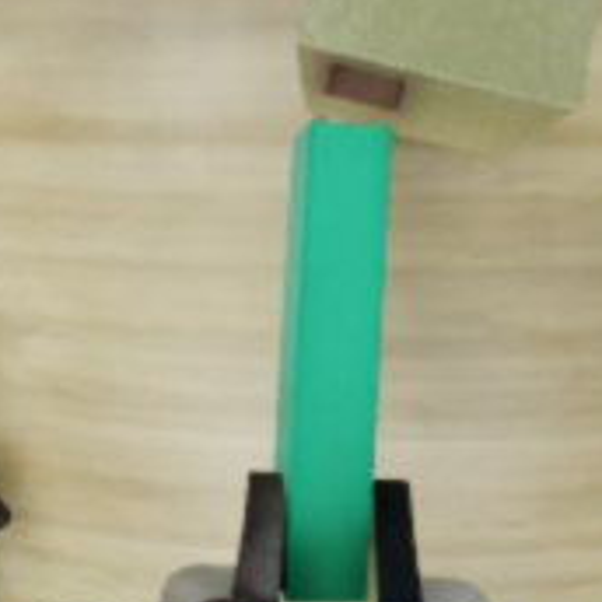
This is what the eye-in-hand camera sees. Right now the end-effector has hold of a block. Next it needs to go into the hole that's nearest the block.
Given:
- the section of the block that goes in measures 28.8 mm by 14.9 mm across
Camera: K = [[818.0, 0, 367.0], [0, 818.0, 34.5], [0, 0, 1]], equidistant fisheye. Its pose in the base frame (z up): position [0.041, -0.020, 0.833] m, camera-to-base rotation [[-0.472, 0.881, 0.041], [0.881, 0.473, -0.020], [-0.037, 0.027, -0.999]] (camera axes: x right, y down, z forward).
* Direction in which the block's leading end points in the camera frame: [0.05, -0.96, 0.26]
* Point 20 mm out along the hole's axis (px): [338, 184]
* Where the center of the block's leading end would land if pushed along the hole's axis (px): [351, 83]
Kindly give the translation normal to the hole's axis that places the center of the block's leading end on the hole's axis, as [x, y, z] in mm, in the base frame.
[-0.5, 2.3, -0.4]
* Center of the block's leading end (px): [338, 132]
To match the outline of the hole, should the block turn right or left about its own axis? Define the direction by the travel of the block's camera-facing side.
Left
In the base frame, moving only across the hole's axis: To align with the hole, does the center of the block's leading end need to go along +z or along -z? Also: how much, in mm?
Hard to tell from this view: probably between 11.0 mm -z and 3.0 mm +z. A closer look or another angle would help.
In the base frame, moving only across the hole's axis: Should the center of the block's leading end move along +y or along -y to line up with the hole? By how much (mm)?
2.3 mm +y
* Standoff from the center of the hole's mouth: 10.1 mm
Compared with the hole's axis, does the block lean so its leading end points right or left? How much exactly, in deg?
10° left
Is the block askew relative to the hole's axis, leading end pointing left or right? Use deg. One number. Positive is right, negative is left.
-10
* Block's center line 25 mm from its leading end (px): [330, 260]
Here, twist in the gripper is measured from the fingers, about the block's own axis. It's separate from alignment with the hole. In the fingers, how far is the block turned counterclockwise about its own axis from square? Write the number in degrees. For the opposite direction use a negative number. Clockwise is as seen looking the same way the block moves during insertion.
-8
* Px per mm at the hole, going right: 5.0
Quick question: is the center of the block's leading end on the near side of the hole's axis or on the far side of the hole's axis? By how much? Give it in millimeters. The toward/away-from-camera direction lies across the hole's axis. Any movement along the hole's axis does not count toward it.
Unclear from this view: probably between 11.0 mm to the near side and 3.0 mm to the far side. A closer look or another angle would help.
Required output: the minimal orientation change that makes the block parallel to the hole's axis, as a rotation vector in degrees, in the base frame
[3, 0, -10]
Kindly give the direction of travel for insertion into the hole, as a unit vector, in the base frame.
[-0.92, -0.24, -0.31]
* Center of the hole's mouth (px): [362, 87]
